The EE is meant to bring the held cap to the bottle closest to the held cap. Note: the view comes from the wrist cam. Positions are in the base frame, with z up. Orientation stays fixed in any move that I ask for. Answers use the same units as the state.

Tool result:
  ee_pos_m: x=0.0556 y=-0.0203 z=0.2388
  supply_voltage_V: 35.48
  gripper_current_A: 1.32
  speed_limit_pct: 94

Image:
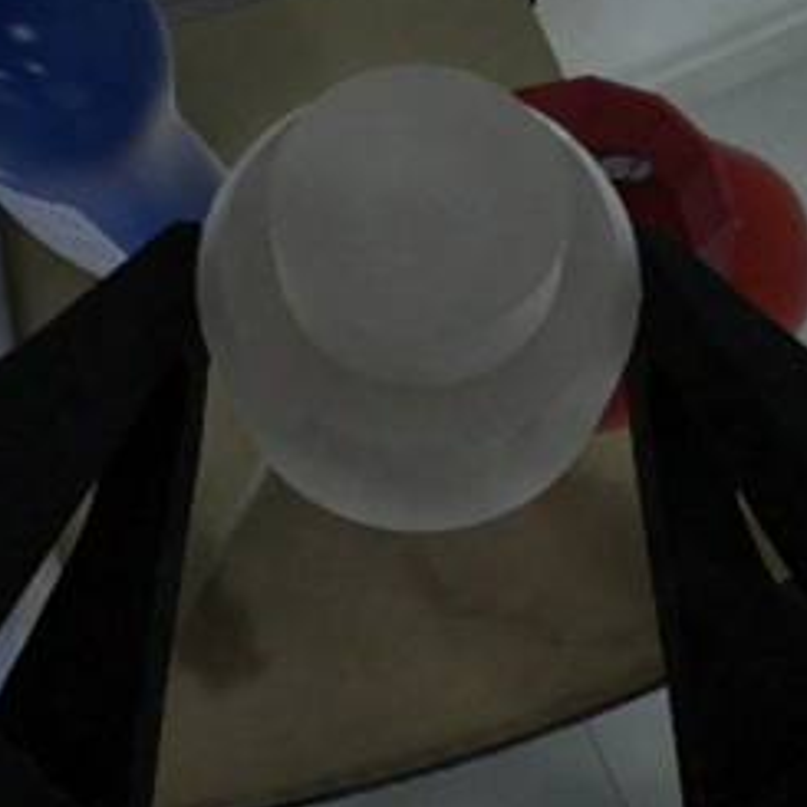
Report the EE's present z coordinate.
0.2388 m
